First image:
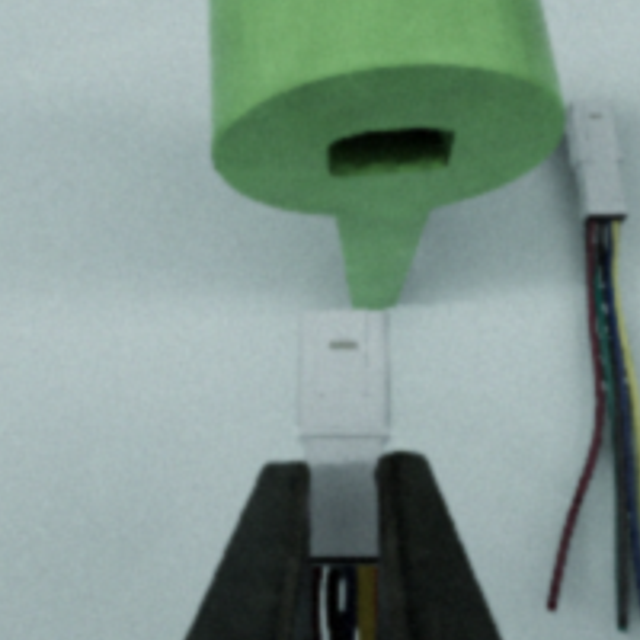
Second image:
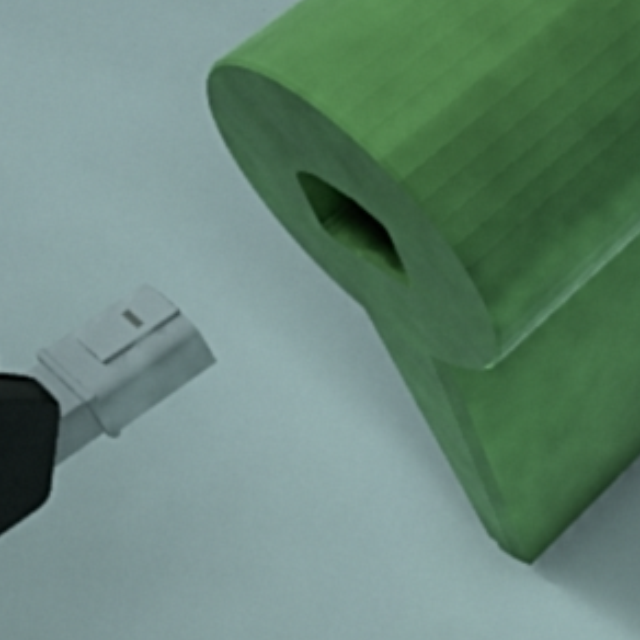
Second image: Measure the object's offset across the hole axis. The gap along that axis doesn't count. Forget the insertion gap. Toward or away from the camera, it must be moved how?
Toward the camera
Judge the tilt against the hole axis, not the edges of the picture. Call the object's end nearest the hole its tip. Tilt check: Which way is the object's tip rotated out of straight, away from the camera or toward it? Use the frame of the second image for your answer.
The tip is rotated 5° toward the camera.
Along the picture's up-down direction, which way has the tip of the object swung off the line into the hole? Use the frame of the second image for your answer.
Downward
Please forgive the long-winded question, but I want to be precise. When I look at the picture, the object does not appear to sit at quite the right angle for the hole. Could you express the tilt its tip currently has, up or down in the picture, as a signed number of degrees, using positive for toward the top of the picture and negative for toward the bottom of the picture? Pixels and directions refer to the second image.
-6°
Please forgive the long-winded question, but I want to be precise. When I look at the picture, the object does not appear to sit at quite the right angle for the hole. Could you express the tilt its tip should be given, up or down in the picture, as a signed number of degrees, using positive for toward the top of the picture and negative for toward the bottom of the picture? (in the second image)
+6°
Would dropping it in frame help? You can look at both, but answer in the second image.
Yes
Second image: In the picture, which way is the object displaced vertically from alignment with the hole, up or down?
Up
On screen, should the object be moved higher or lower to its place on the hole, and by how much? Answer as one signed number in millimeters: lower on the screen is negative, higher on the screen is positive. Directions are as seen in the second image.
-3.8 mm
